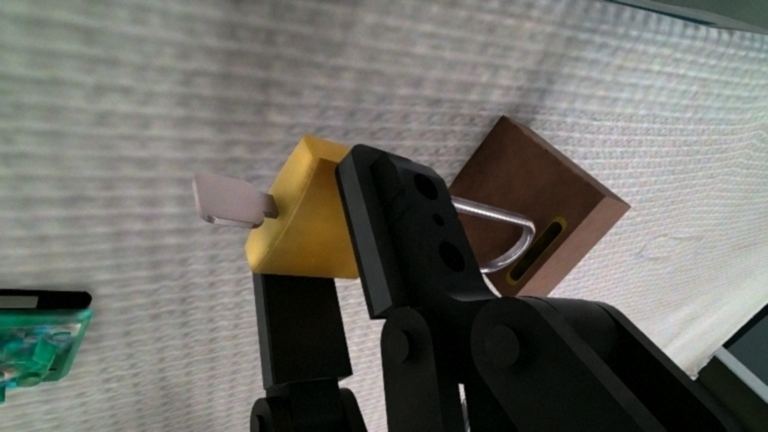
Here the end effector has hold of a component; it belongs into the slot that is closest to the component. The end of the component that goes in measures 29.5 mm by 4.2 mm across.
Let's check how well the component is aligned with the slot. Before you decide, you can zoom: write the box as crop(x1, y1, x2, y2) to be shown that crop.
crop(250, 42, 640, 432)
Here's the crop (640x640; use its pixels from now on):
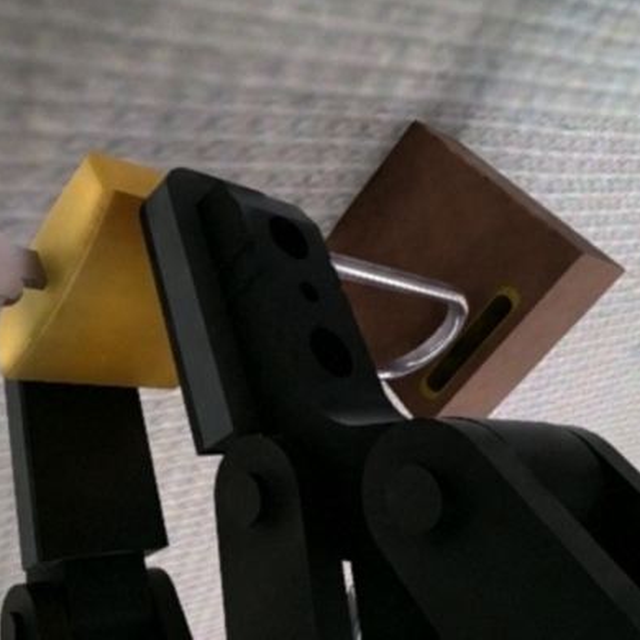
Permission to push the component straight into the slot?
No. Roll the component 3° counterclockwise, as seen from its back end. Then push it straight in.
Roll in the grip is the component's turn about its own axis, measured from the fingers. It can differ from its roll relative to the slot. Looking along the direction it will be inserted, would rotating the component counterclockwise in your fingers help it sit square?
No
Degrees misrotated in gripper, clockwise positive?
-15°
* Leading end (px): (446, 340)
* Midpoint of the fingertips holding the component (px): (137, 310)
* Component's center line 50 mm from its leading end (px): (302, 315)
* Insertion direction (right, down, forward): [0.77, 0.16, 0.62]
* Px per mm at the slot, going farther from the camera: 3.7
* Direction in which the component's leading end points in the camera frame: [0.76, 0.15, 0.63]
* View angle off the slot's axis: 32°
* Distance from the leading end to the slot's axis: 0.2 mm
